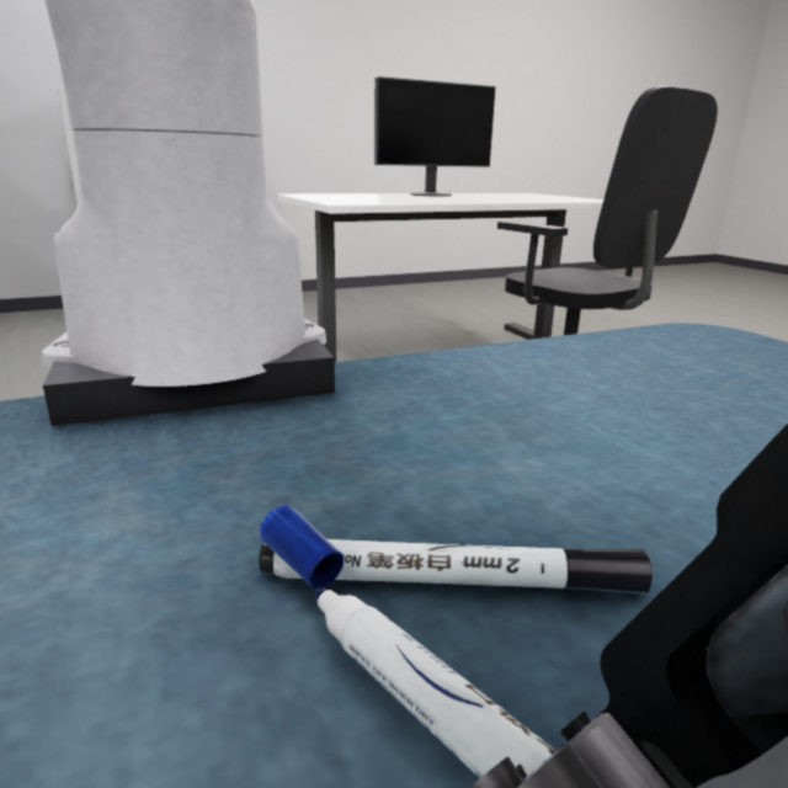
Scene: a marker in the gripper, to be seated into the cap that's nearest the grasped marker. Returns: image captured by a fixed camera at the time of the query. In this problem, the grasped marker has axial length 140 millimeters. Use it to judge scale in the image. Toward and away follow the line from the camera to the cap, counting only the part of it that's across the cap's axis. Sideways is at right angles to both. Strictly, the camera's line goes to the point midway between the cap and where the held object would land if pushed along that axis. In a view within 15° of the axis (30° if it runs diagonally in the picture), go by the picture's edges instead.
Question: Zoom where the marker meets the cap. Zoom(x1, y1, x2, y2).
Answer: zoom(240, 520, 380, 660)
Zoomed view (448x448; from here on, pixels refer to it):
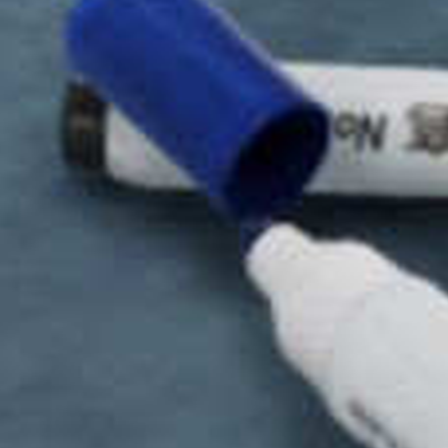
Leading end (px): (246, 229)
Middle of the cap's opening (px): (278, 162)
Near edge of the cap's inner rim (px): (253, 136)
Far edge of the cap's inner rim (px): (302, 186)
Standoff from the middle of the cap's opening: 2.4 mm
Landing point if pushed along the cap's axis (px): (232, 216)

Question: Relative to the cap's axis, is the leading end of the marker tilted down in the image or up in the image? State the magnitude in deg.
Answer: Down, 3°

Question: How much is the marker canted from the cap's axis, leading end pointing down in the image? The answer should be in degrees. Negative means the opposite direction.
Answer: 3

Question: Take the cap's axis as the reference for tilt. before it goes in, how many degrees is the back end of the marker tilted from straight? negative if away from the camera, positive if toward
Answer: +15°

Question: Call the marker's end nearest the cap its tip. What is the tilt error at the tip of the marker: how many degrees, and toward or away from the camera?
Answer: 15° away from the camera
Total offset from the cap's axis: 7.2 mm
